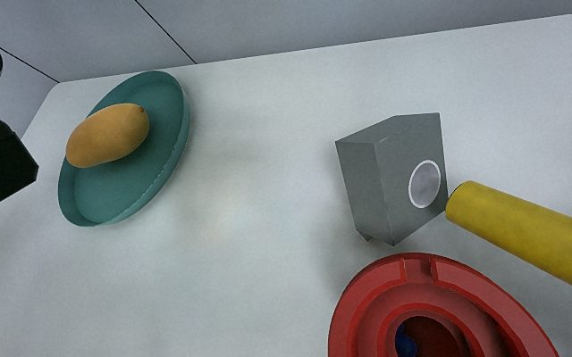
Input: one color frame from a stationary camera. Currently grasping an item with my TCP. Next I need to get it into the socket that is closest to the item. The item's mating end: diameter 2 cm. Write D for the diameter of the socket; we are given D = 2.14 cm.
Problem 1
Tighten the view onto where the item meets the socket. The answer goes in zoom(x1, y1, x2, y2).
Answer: zoom(272, 50, 572, 350)
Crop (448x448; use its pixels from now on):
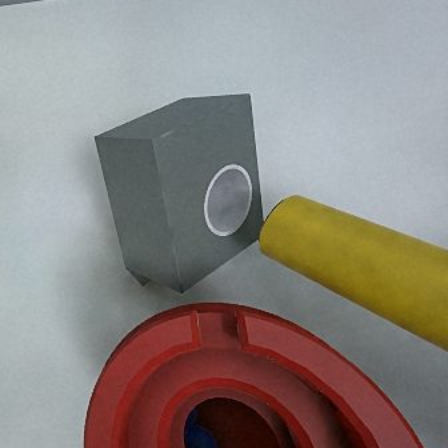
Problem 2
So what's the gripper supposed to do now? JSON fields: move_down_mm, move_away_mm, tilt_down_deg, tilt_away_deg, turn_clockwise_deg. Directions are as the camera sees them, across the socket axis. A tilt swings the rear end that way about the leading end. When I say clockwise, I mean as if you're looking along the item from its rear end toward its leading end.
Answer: {"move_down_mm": -4.3, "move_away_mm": -0.8, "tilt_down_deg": -13, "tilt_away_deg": -2, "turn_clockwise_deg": 0}
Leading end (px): [280, 225]
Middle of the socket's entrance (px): [229, 200]
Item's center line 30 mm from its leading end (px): [407, 281]
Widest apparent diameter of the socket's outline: 65 px
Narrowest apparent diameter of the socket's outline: 40 px
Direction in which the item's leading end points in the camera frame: [-0.43, -0.37, 0.82]
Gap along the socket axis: 17 mm
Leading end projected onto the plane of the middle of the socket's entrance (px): [227, 213]
